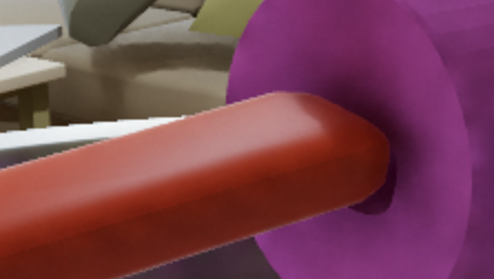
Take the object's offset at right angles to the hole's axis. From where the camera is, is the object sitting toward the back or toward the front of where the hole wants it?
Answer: front
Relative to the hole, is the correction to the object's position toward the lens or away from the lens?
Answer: Away from the lens
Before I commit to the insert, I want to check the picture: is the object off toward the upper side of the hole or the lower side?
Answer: It's off toward the upper side in the picture.
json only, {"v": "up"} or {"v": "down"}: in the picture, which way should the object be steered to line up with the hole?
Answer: {"v": "down"}
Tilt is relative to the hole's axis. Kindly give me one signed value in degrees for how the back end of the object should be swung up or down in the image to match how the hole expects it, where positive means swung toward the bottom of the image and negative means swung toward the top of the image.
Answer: -2.6°
